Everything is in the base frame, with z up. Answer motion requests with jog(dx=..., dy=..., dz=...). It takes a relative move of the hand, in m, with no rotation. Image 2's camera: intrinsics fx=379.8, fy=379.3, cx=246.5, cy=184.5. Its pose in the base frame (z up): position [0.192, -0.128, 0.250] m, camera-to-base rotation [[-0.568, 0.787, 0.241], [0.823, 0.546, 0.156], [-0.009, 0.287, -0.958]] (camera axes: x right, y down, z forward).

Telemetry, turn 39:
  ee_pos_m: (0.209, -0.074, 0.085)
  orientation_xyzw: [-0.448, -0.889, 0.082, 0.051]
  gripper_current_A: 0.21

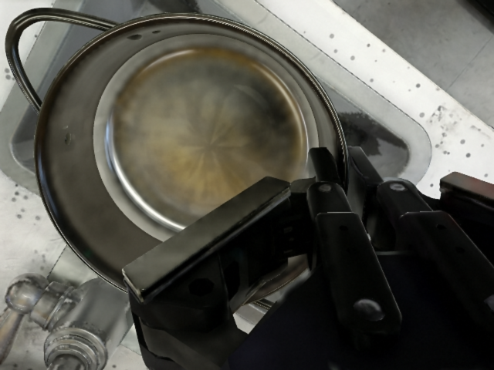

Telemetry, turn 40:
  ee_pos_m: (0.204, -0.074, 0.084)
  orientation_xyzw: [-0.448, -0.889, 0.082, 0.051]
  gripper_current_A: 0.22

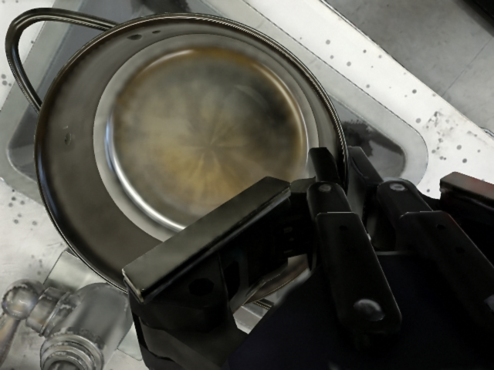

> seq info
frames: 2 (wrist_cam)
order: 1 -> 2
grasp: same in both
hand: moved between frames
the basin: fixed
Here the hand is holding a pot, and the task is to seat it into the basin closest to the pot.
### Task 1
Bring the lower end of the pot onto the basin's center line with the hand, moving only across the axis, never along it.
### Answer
jog(dx=0.016, dy=0.004, dz=0.000)

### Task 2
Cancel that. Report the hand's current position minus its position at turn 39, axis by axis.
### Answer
(-0.005, 0.000, -0.001)
